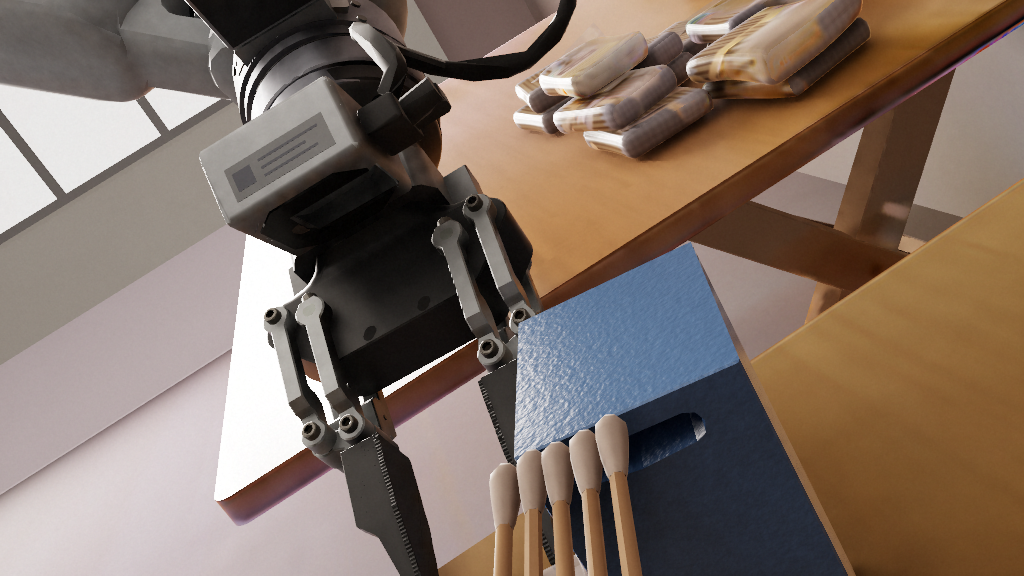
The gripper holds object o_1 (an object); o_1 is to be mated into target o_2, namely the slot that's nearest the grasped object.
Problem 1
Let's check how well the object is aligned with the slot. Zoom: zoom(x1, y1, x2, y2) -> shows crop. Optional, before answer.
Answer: zoom(310, 96, 790, 576)
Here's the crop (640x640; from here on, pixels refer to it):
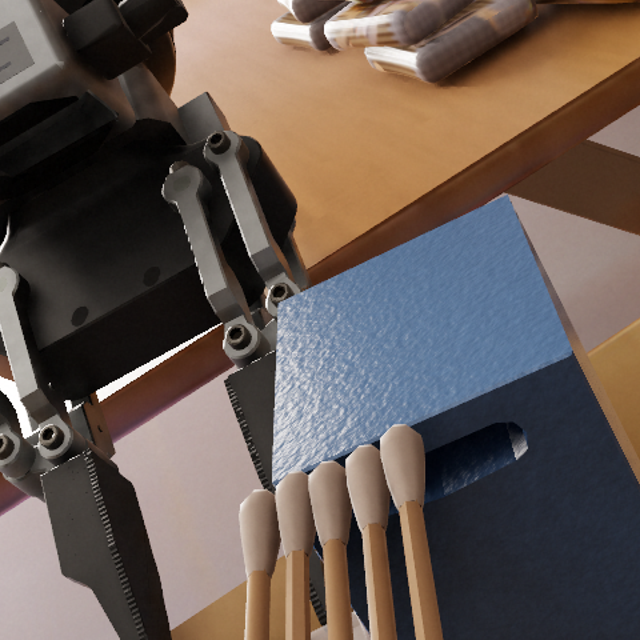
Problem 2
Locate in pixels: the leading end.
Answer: (333, 464)
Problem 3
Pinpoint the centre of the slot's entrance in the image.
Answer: (436, 474)
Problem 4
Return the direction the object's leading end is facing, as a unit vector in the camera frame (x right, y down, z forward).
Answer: [0.02, -0.41, 0.91]
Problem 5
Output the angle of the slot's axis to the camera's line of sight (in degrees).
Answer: 34.7 degrees
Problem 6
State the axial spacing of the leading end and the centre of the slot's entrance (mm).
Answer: 3.1 mm
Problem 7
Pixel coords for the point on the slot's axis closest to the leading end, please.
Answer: (439, 491)
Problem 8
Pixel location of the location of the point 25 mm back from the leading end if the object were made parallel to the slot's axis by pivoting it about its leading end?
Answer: (340, 623)
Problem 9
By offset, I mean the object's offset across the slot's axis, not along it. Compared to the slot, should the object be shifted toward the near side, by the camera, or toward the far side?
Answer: Toward the far side, 4.7 mm.
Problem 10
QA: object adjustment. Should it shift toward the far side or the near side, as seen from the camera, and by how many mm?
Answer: Far side, 4.7 mm
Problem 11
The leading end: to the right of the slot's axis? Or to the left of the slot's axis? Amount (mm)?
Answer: left, 10.9 mm
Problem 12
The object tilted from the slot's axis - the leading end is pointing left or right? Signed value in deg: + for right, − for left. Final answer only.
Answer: -0.3
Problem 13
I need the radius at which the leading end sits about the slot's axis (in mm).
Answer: 11.9 mm
